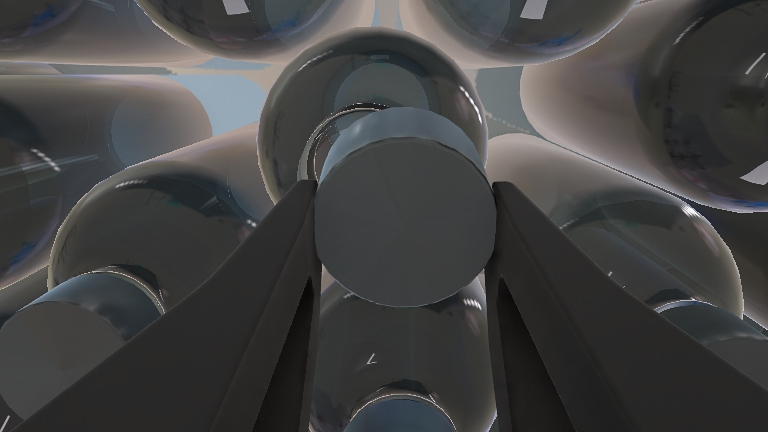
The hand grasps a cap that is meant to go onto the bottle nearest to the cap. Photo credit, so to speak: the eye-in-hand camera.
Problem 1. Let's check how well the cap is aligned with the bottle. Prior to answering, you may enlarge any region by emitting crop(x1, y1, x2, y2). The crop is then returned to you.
crop(210, 50, 570, 410)
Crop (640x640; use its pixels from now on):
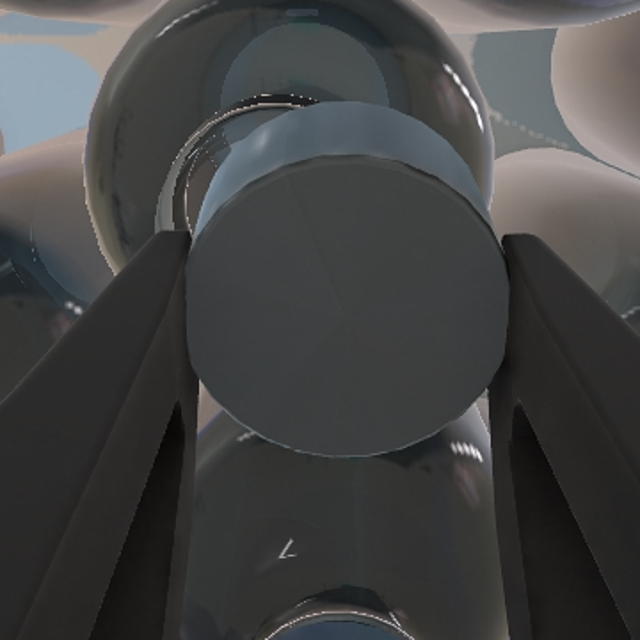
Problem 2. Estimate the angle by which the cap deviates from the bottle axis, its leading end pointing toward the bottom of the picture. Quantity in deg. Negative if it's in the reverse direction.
-12
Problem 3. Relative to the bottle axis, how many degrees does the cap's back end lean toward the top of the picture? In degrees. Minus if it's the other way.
-12
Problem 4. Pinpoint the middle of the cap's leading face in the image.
[342, 242]
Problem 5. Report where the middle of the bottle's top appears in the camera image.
[273, 233]
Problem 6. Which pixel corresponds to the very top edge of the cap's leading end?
[344, 100]
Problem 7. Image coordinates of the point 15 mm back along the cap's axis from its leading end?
[345, 308]
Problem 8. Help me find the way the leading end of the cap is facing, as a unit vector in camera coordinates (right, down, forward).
[0.01, -0.41, 0.91]
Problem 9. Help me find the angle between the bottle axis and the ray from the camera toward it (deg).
10°
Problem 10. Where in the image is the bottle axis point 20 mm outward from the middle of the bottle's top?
[264, 272]
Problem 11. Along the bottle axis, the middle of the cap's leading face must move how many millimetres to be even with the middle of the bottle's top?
Can't tell exactly when looking along the axis: roughly 0 to 12 mm. A side view would help.
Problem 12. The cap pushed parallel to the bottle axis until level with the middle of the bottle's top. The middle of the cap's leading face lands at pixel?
[341, 232]
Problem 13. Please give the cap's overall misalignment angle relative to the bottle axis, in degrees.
12°
